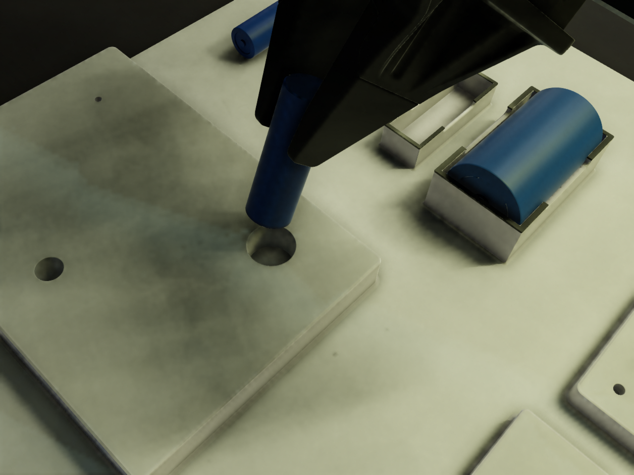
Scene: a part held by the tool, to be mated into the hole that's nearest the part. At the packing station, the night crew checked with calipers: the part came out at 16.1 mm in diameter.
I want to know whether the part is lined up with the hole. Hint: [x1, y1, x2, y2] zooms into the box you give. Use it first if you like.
[160, 70, 440, 350]
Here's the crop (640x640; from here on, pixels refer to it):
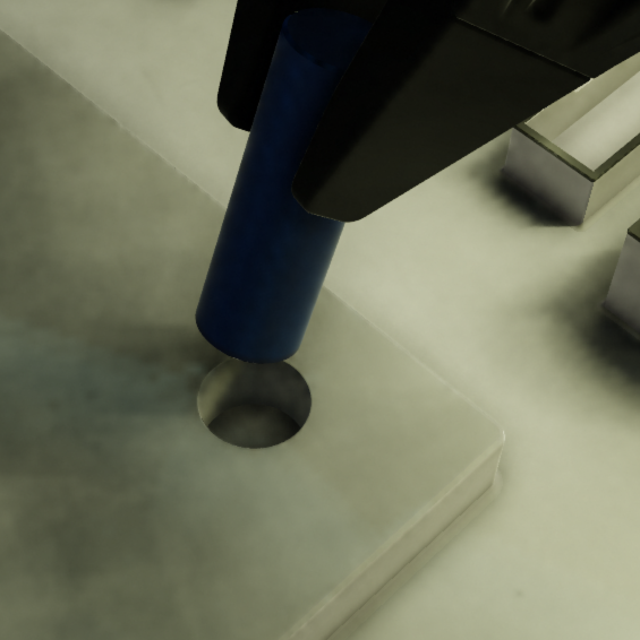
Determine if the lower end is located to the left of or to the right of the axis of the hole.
left
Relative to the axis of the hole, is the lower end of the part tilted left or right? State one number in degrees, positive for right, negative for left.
-13.9
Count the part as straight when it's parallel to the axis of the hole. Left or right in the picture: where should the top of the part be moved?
Left
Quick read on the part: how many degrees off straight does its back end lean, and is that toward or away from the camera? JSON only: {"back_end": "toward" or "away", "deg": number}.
{"back_end": "away", "deg": 14.1}
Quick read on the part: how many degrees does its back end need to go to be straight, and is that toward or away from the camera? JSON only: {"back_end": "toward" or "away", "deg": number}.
{"back_end": "toward", "deg": 14.1}
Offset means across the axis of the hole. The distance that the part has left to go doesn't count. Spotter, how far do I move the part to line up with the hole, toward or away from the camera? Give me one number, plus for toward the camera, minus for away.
+6.1 mm
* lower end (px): (248, 328)
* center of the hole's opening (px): (254, 399)
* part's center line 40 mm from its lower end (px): (324, 100)
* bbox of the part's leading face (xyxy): [194, 293, 301, 366]
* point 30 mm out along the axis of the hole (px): (256, 275)
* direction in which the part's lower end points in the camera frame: [-0.29, 0.73, 0.62]
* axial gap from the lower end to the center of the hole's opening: 9.6 mm
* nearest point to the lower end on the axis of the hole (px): (255, 363)
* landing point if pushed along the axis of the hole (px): (247, 366)
